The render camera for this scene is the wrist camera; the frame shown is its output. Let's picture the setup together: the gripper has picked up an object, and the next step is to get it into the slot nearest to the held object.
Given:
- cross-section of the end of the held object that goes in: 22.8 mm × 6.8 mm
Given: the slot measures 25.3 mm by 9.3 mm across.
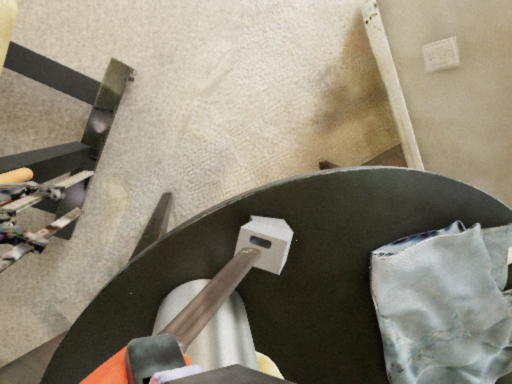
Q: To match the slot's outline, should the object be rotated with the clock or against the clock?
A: with
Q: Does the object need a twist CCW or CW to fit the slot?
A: It needs a 7.8° twist CW.
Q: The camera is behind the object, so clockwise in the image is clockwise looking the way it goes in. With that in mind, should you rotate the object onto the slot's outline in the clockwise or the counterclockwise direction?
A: Rotate it in the clockwise direction.
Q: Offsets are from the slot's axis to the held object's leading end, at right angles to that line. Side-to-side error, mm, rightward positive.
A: -7 mm
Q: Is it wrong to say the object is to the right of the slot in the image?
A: Yes
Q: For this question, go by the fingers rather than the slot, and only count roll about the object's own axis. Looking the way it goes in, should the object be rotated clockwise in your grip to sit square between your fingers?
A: Yes
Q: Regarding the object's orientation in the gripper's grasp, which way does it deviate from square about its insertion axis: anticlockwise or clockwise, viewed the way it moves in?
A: Anticlockwise
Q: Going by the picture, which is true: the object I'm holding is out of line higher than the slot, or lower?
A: lower
